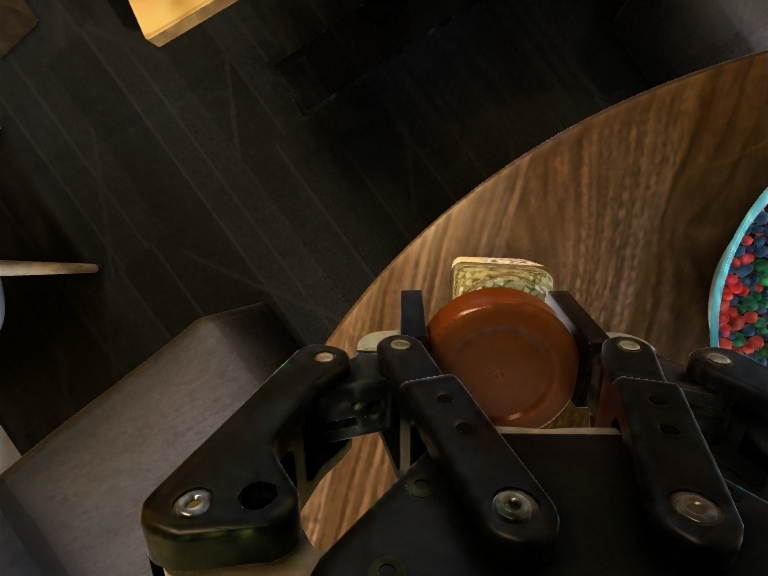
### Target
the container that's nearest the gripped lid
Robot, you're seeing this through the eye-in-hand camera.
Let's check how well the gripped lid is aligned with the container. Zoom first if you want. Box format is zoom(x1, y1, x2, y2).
zoom(340, 240, 560, 460)
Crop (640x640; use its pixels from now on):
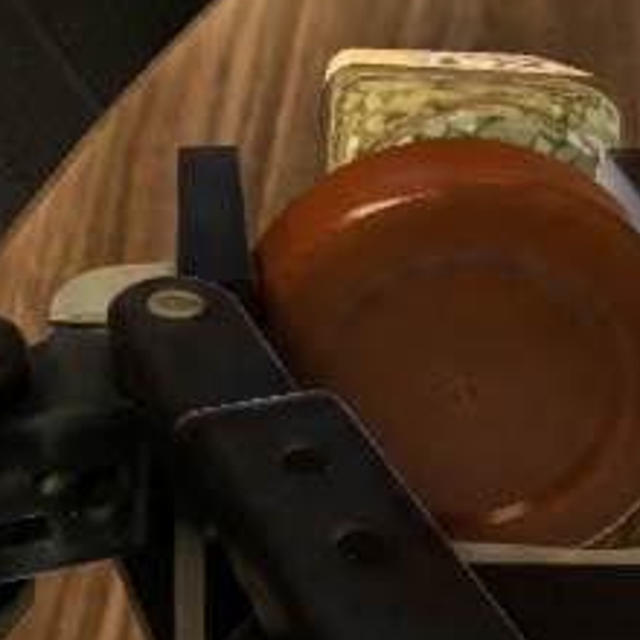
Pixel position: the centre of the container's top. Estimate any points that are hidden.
(484,253)
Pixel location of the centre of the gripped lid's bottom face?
(444,338)
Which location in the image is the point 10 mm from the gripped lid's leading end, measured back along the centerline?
(461,386)
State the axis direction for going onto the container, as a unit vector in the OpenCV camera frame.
[0.14, -0.09, 0.99]
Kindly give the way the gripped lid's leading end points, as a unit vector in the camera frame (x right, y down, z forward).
[0.04, -0.33, 0.94]
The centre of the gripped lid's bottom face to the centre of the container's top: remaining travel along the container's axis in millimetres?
Can't tell exactly when looking along the axis: about 22 to 41 mm. A side view would settle it.
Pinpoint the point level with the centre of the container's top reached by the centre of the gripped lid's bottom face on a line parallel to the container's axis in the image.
(427,284)
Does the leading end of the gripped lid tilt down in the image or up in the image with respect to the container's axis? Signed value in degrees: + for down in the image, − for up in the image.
-14
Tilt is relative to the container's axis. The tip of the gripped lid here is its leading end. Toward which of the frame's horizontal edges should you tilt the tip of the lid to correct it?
Toward the bottom edge
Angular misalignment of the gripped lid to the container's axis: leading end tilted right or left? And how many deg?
Left, 6°
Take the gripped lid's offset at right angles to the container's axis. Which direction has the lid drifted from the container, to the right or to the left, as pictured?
It has drifted to the left.
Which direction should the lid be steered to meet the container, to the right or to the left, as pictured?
It should be steered to the right.
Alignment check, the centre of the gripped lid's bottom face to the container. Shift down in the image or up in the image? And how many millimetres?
Up, 4 mm
